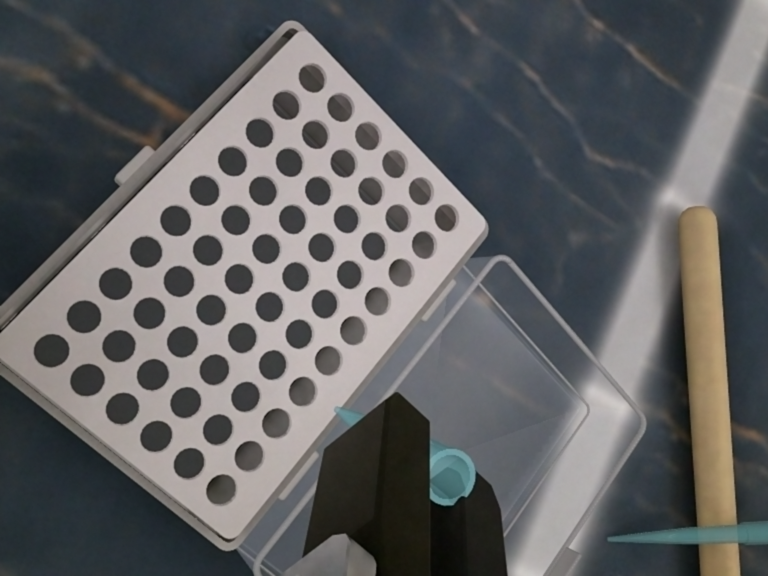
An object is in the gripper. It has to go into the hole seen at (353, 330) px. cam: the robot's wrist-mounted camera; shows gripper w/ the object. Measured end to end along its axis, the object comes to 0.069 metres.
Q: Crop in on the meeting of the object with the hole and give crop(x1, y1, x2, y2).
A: crop(190, 310, 440, 560)
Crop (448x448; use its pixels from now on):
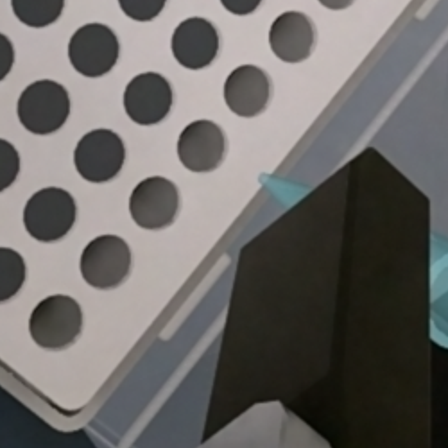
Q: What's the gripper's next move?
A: Swing the object's tail end 3° up in the image and 3° farther from the camera, pivoting on its leading end. Move the object 20 mm up in the image and 6 mm farther from the camera. Then guide it straight in.
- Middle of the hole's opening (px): (293, 36)
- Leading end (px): (263, 178)
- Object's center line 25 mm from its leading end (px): (319, 211)
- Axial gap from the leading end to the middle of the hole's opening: 14 mm
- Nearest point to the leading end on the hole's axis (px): (330, 38)
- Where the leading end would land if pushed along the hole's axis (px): (230, 167)
